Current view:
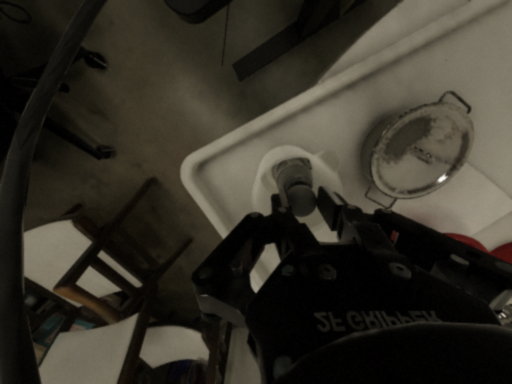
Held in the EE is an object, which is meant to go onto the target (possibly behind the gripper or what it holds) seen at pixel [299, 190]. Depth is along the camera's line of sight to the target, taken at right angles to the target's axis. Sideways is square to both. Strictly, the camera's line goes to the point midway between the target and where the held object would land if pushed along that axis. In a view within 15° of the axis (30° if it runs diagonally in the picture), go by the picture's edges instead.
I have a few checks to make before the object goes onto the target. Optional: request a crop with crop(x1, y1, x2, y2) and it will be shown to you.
crop(250, 160, 350, 260)
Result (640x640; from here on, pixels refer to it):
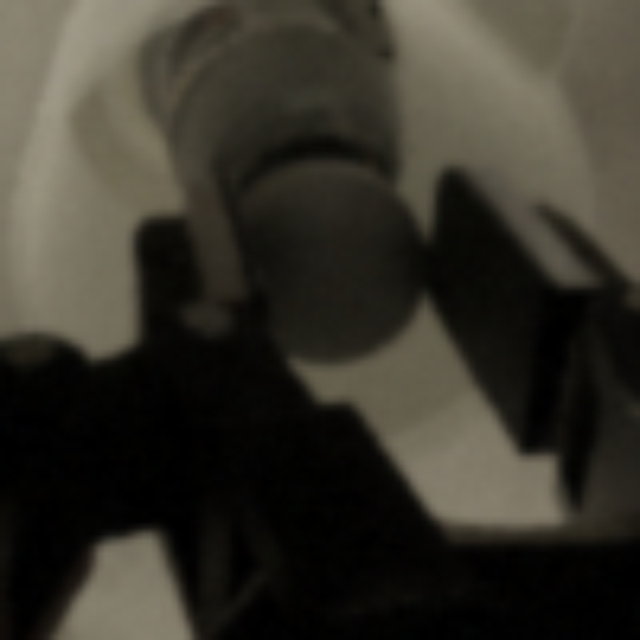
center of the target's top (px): (314, 198)
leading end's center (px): (318, 258)
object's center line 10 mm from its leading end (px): (333, 275)
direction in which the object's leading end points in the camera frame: [0.02, -0.18, 0.98]
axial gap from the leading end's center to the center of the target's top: 9.2 mm
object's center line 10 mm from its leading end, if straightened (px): (332, 291)
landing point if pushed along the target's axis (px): (305, 231)
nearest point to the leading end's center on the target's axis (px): (327, 224)

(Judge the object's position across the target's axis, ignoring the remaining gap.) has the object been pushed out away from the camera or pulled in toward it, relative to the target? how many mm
pushed out away from the camera, 4.6 mm

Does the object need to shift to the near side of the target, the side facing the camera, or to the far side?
near

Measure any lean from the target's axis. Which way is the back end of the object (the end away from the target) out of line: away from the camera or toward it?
Toward it

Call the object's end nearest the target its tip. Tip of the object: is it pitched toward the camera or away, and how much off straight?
Away, 13°

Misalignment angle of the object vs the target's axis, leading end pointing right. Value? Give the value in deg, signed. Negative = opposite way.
-6

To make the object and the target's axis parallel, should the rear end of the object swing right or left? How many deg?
left, 6 degrees

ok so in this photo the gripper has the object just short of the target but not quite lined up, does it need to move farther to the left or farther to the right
farther to the right
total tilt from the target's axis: 14 degrees
